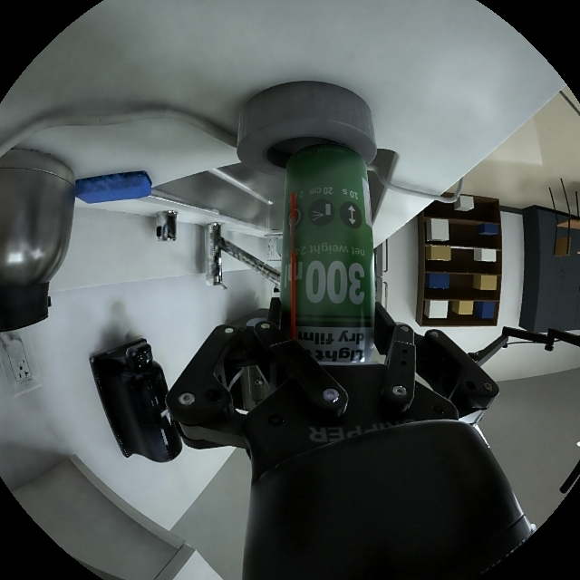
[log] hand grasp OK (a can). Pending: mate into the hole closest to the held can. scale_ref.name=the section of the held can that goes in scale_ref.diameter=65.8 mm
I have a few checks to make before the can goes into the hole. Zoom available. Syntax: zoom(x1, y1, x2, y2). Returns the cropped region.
zoom(140, 100, 460, 420)
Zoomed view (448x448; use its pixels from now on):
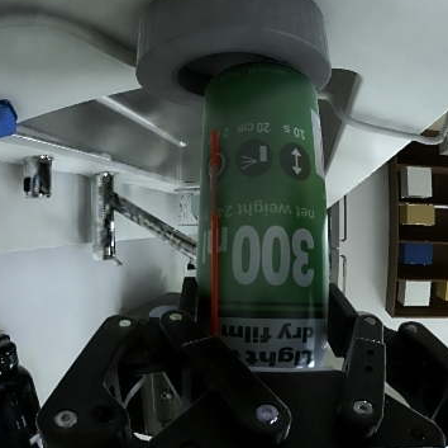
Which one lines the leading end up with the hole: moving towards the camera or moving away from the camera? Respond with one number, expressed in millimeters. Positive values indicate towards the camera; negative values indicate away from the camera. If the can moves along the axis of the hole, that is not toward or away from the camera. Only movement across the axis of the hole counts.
5
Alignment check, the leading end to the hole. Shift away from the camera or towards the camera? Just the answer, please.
Towards
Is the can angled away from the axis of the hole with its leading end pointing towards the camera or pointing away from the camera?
Away
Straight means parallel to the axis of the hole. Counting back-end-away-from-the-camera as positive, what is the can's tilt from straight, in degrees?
-14 degrees
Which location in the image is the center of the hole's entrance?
(233, 78)
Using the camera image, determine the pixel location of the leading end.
(260, 94)
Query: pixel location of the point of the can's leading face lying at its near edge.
(261, 58)
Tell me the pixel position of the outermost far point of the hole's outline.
(236, 99)
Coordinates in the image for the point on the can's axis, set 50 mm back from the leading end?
(262, 168)
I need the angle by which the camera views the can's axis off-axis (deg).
53°
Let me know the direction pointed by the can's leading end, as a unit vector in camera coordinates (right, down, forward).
[0.04, -0.99, 0.13]
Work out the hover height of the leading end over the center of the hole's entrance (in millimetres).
9 mm
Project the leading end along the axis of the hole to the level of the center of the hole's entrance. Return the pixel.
(259, 81)
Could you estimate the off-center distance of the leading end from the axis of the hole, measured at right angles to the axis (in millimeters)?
16 mm
